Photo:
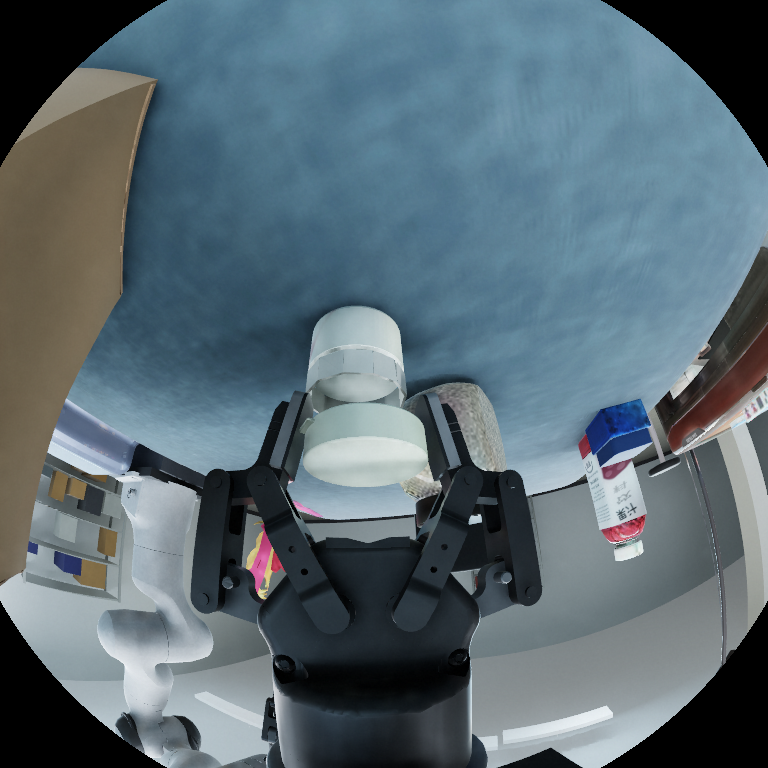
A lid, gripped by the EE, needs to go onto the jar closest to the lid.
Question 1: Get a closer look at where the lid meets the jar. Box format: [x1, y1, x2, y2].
[230, 260, 480, 510]
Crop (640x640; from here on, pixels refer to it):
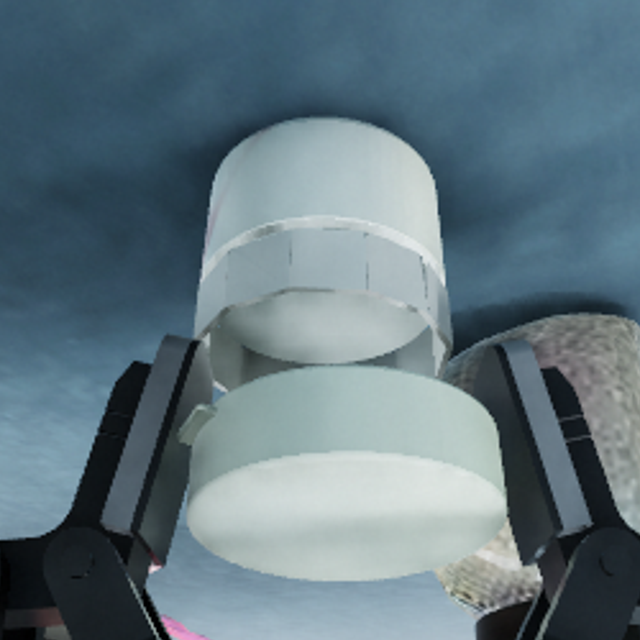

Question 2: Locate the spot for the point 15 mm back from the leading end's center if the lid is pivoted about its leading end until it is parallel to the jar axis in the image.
[347, 529]

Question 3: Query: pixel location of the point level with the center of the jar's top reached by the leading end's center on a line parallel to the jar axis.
[343, 341]

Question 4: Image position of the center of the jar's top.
[322, 361]

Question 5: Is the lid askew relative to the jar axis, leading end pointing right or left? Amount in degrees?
0°

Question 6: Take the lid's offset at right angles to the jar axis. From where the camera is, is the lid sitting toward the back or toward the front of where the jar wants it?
front

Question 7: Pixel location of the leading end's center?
[345, 448]

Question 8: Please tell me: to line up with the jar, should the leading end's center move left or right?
Left

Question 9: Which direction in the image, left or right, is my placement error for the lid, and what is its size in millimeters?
Right, 4.1 mm

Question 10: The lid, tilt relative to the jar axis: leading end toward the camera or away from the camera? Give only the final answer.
Away

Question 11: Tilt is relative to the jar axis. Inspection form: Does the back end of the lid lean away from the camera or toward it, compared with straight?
The back end leans 5° toward the camera.

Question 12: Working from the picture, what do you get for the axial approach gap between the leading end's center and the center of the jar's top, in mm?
22.2 mm

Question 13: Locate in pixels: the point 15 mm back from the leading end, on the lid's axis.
[346, 526]

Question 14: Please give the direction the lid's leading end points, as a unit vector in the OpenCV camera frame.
[-0.05, -0.79, 0.61]

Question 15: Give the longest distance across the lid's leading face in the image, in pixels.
303 px

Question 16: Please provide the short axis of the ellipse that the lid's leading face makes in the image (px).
147 px

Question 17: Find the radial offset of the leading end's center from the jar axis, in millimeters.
8.8 mm
